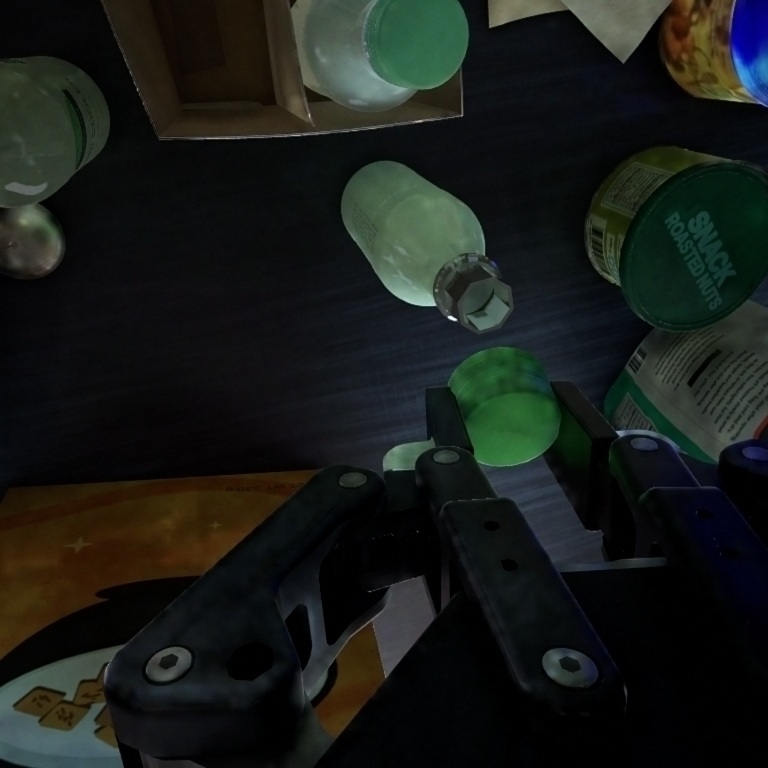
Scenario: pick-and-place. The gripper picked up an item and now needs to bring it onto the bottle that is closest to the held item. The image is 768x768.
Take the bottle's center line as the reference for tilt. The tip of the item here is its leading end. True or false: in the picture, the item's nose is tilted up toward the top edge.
True
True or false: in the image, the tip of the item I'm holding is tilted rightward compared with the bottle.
True
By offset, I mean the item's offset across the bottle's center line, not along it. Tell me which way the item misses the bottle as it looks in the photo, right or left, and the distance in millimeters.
Left, 18.0 millimeters
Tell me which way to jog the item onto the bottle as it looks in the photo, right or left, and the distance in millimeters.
Right, 18.0 millimeters
